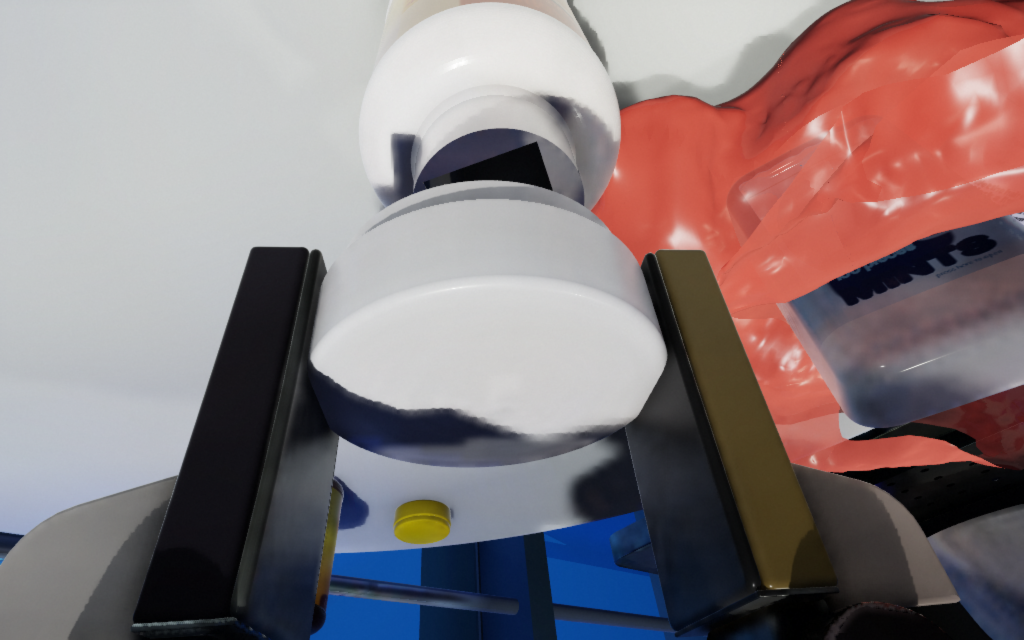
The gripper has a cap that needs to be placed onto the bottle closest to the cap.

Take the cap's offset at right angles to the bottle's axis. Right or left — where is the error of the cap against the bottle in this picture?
Left
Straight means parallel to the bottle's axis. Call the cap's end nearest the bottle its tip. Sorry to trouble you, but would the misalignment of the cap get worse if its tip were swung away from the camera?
No
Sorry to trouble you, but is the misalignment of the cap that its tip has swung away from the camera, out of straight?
No
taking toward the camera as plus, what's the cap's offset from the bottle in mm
+9.3 mm
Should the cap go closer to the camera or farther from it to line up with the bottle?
Farther
